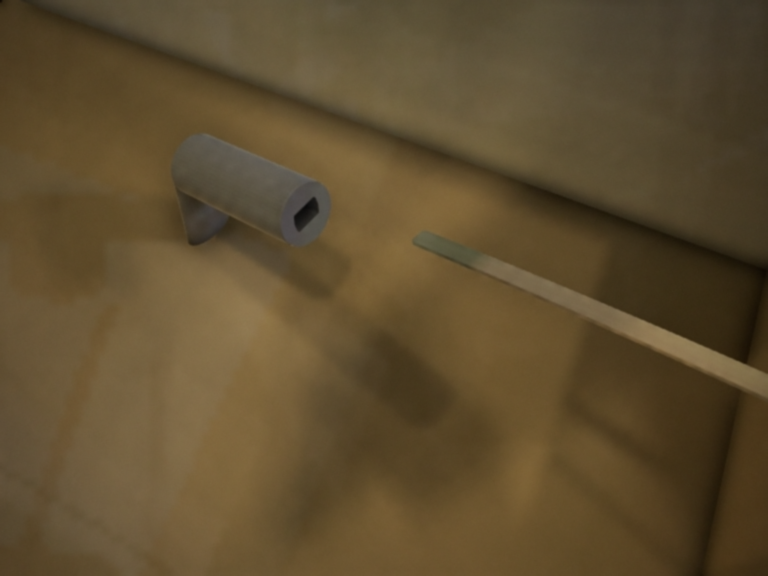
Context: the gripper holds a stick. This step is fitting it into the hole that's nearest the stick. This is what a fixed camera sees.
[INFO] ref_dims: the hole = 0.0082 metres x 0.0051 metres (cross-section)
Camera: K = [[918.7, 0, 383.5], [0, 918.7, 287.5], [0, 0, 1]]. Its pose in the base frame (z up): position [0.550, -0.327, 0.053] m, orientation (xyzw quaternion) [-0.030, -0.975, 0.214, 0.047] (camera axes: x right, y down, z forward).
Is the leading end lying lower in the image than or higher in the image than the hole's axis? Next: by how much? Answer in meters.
Higher, 0.0058 m

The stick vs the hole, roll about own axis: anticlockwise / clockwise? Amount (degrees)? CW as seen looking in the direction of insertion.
Clockwise, 5 degrees

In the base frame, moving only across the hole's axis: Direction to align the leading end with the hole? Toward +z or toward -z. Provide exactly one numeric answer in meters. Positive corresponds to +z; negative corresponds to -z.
0.0036

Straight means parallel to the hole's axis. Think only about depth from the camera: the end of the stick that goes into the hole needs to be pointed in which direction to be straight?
Toward the camera

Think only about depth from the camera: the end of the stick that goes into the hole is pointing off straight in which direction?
Away from the camera

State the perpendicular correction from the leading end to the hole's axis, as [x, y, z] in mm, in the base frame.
[7.5, 5.4, 3.6]

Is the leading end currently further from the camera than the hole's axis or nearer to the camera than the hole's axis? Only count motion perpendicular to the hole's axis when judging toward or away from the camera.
Further

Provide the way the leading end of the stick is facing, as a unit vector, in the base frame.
[0.57, -0.65, -0.51]
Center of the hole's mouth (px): [306, 214]
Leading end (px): [418, 236]
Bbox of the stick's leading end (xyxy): [410, 229, 425, 244]
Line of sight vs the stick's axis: 48 degrees
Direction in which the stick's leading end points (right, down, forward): [-0.66, -0.35, 0.67]
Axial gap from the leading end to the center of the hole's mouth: 0.0263 m
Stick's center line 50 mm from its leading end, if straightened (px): [611, 321]
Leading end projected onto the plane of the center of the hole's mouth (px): [336, 201]
